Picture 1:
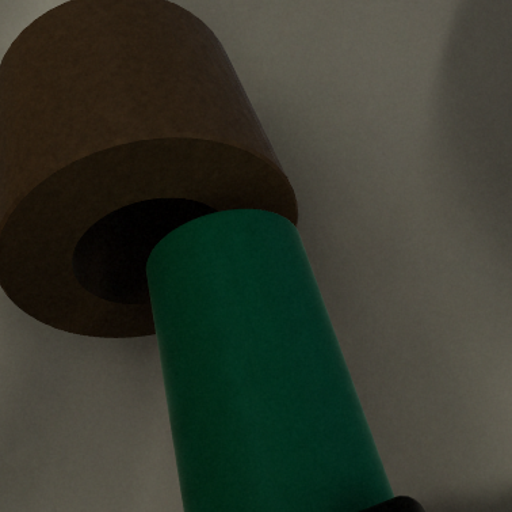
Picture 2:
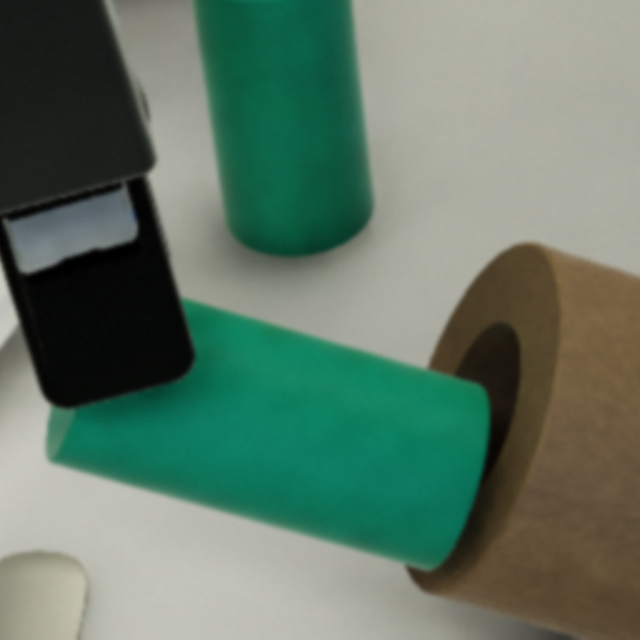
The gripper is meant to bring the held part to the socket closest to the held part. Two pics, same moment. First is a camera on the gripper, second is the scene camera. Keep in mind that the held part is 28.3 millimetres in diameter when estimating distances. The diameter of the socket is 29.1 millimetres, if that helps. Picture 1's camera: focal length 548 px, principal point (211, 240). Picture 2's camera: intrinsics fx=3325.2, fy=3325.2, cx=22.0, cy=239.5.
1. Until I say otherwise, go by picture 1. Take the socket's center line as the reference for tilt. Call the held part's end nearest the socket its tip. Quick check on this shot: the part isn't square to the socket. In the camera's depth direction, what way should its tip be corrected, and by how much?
Away from the camera, 4°

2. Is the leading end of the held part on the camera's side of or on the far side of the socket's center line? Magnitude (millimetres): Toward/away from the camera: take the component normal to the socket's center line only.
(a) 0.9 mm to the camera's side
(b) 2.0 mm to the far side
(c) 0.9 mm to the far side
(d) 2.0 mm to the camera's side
b

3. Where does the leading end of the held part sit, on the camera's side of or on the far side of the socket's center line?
far side
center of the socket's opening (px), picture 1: (155, 256)
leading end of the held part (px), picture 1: (223, 257)
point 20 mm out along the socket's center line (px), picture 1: (178, 353)
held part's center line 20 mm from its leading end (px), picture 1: (250, 360)
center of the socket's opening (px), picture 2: (475, 416)
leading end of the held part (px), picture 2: (454, 478)
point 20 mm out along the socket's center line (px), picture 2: (352, 378)
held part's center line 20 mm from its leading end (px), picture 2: (325, 440)
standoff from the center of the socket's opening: 3.0 mm
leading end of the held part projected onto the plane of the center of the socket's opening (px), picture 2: (473, 483)
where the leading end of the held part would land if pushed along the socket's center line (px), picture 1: (219, 244)

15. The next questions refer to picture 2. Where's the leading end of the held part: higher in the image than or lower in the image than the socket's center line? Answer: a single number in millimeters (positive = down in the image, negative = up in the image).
+9.6

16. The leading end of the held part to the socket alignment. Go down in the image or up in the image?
up
